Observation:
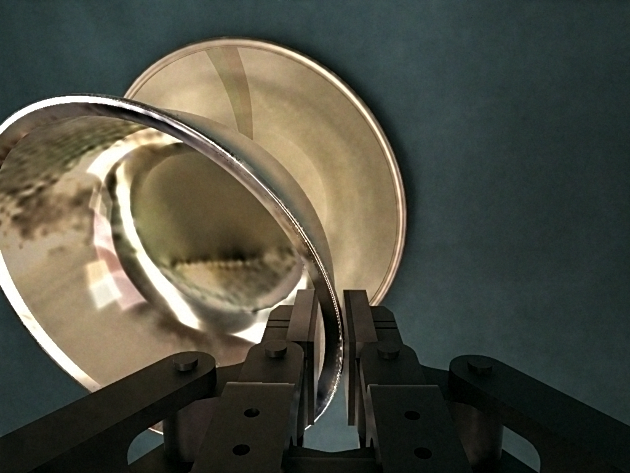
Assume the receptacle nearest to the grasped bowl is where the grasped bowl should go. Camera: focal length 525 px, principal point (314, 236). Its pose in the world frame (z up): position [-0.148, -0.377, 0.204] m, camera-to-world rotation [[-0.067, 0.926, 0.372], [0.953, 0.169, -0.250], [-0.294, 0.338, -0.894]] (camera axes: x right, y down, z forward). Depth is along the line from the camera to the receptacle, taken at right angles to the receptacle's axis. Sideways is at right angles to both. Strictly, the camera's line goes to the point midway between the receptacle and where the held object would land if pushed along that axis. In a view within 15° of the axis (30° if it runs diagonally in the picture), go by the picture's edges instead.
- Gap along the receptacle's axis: 22.7 mm
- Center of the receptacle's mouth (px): (240, 212)
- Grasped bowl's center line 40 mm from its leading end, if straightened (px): (154, 277)
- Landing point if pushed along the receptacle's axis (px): (240, 215)
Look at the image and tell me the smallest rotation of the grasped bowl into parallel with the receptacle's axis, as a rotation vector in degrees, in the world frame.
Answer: [-3, -10, 0]
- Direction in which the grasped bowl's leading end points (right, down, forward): [0.34, -0.49, 0.80]
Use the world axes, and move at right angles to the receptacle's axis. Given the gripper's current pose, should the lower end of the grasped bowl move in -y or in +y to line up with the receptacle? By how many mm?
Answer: +y, 0.1 mm
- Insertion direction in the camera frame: [0.29, -0.34, 0.89]
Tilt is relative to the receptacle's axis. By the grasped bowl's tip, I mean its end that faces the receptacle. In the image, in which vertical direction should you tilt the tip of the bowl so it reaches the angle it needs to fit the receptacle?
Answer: Down
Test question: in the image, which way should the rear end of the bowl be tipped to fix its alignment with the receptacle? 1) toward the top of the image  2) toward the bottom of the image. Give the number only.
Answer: 1
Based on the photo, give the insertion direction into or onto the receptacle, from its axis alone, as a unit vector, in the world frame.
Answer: [0.00, 0.00, -1.00]
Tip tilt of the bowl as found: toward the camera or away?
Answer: As found, the tip is tilted 9° toward the camera.
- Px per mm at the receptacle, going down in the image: 2.4
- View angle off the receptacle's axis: 31°
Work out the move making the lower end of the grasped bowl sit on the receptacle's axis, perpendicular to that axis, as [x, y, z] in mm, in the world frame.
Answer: [-1.1, 0.1, 0.0]
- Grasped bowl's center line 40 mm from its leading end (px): (152, 295)
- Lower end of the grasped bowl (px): (215, 233)
